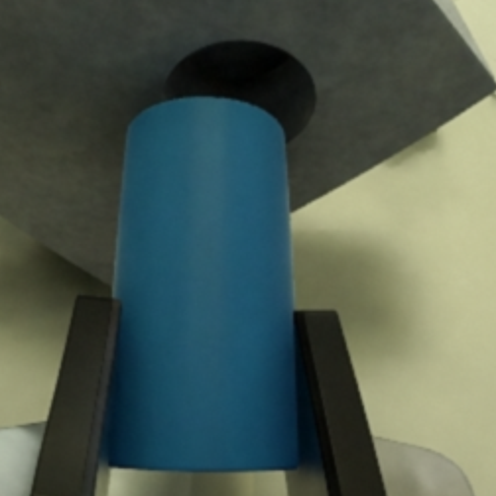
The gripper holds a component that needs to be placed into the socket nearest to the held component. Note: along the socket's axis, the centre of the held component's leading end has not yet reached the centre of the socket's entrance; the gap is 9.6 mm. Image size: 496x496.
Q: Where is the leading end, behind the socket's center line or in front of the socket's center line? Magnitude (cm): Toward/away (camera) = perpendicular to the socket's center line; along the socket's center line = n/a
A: behind, 0.1 cm
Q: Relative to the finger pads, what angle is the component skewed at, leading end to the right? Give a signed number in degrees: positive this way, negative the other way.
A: -2
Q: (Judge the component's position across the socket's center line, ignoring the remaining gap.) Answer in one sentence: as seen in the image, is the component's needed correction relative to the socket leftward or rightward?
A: Its needed correction is rightward.
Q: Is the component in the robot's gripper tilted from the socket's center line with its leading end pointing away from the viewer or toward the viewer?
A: toward
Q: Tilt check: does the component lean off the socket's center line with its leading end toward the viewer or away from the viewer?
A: toward
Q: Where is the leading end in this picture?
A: x=205, y=138
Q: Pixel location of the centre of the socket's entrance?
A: x=239, y=102
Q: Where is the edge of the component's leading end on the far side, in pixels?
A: x=206, y=173
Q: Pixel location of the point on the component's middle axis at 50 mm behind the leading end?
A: x=202, y=415
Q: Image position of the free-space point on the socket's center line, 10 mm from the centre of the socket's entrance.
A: x=239, y=138
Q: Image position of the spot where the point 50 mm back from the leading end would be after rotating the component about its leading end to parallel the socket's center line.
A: x=193, y=393
